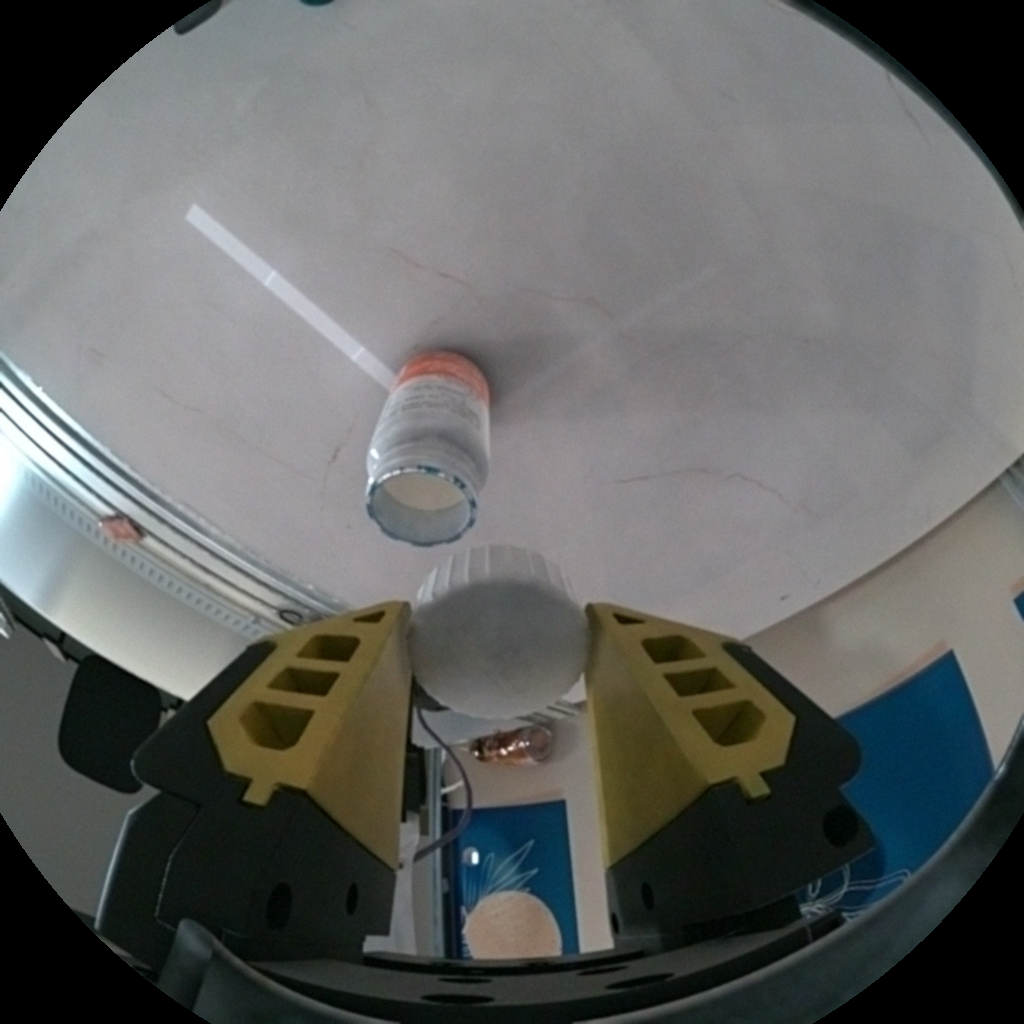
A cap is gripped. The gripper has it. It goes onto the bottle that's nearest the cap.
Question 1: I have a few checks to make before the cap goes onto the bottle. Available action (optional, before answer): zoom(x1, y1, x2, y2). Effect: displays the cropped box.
zoom(290, 410, 660, 780)
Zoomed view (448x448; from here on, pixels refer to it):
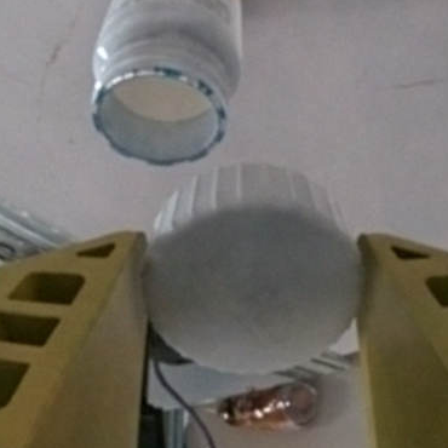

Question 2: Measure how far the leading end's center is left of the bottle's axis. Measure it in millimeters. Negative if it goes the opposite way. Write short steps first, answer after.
Leading end at (251, 254), bottle at (158, 123)
Gap along the axis ≈ 38.8 mm
Pushed straight on, it lands at (247, 121)
Its miss has a component of 88.8 px right
Scale that way ≈ 3.88 px/mm
Offset = 88.8 / 3.88 = 22.9 mm
Answer: -22.9

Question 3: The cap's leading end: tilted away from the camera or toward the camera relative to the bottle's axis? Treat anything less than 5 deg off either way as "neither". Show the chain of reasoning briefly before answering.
If it were straight, the cap would be seen about 60° from end-on
It's seen about 33° from end-on
Its back end leans 60 - 33 = 27° toward the camera, so its leading end points away from the camera
Answer: Away

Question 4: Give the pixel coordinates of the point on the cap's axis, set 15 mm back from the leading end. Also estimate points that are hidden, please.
(253, 299)

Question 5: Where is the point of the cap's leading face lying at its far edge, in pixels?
(240, 329)

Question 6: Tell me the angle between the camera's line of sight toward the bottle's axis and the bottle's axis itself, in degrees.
46 deg

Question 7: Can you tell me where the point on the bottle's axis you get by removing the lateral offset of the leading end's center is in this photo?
(141, 254)

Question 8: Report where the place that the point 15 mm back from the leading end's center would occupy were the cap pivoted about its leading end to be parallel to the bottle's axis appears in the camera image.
(253, 321)
